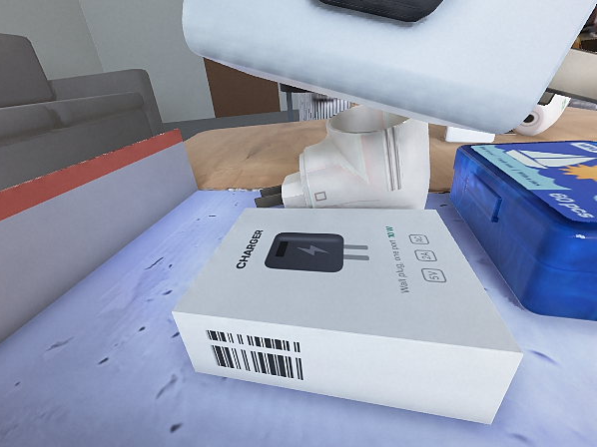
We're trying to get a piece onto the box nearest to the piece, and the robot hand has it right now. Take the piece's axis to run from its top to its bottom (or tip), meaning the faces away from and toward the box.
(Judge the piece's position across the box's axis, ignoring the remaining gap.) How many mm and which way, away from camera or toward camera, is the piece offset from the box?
6.9 mm toward the camera.
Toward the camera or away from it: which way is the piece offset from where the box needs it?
Toward
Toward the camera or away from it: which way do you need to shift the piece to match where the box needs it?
Away
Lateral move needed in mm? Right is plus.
-2.9 mm
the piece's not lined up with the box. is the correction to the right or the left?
to the left
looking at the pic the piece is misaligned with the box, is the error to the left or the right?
to the right
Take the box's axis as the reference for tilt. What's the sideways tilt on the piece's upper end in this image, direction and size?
Right, 19°
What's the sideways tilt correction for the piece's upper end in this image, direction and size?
Left, 19°
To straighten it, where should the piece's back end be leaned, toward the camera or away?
It should be leaned toward the camera.
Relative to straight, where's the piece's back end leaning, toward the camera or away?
It's leaning away from the camera.
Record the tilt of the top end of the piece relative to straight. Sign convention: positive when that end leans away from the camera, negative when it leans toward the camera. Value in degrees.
7°
